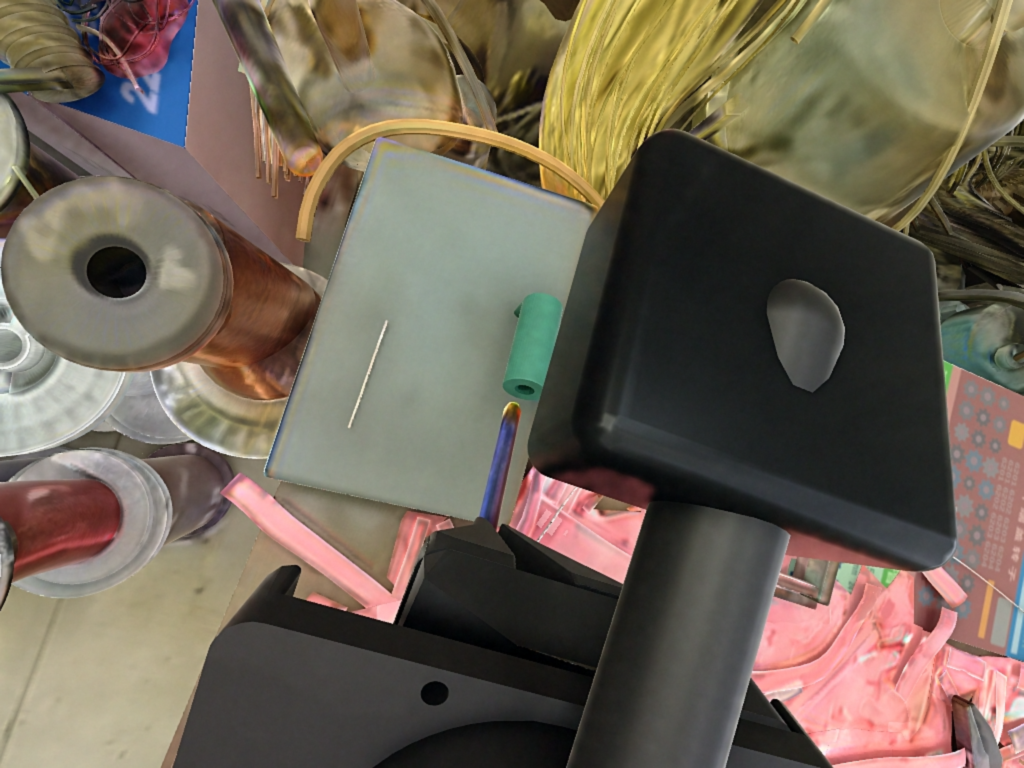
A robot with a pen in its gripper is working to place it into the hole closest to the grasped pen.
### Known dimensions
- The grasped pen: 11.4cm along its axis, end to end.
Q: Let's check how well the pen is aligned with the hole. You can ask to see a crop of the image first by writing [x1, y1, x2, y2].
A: [480, 360, 580, 460]
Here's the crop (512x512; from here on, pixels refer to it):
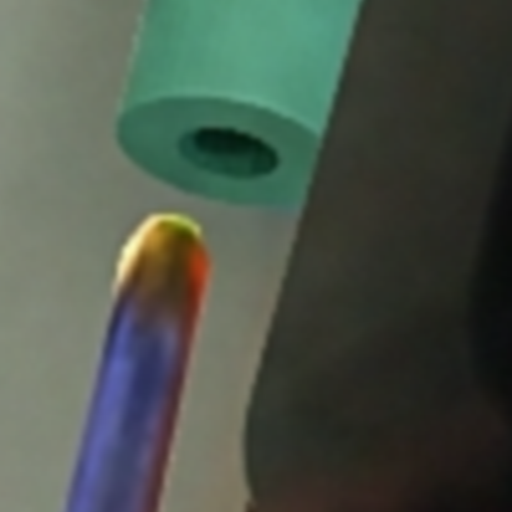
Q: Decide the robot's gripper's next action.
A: Tilt the pen's rear end 8 degrees to the far side, pivoting on its leading end. Shift the pen 4 mm right and 4 mm to the near side. Then slide it straight in.
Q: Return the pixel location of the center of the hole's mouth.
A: (227, 153)
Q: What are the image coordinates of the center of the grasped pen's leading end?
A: (173, 229)
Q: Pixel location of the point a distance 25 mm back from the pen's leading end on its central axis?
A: (122, 459)
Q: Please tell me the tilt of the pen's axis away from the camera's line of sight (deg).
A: 58 degrees
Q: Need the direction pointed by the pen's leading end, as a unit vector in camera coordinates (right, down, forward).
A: [0.19, -0.80, 0.57]
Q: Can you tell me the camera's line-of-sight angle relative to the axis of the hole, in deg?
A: 64 degrees
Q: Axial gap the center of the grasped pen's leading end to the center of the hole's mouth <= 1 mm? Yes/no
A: No
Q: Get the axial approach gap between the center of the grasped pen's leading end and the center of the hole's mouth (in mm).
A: 7 mm
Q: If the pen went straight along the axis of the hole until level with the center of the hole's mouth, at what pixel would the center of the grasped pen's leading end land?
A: (188, 162)
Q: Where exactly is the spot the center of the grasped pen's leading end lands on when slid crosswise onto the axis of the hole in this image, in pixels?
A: (213, 221)
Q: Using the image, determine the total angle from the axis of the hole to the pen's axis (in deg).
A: 8 degrees
